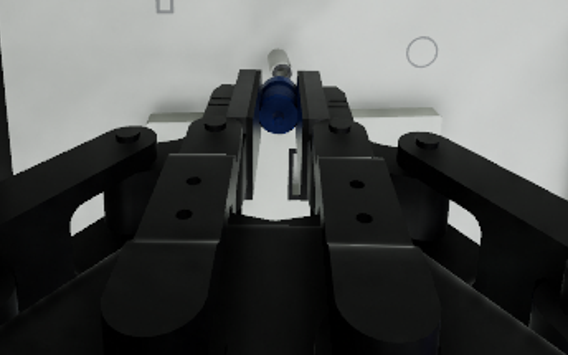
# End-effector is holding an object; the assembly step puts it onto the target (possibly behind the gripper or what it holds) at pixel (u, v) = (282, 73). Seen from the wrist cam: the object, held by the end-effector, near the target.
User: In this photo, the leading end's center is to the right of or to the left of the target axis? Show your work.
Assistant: Leading end at x=279, y=93, target at x=282, y=73
Gap along the axis ≈ 18.4 mm
Pushed straight on, it lands at x=274, y=74
Its miss has a component of 7.8 px to the left
Scale that way ≈ 2.84 px/mm
Offset = 7.8 / 2.84 = 2.7 mm
Final answer: Left
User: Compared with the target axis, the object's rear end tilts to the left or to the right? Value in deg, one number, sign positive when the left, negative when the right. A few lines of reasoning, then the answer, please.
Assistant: Leading end at x=279, y=93
20 mm back along its center line: x=278, y=121
If it were straight, that would be at x=286, y=121
The difference has a component of 7.6 px to the left
At about 3.57 px/mm, that's 7.6 / 3.57 = 2.1 mm
Its rear end leans asin(2.1 / 20) = 6° that way, so its leading end points to the right
Final answer: +6
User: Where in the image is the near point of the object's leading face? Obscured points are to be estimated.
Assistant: x=274, y=76
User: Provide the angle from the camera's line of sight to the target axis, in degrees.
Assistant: 21
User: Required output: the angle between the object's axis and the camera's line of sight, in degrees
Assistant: 22
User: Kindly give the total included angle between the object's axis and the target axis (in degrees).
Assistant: 6
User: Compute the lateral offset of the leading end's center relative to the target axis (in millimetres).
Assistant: 2.8
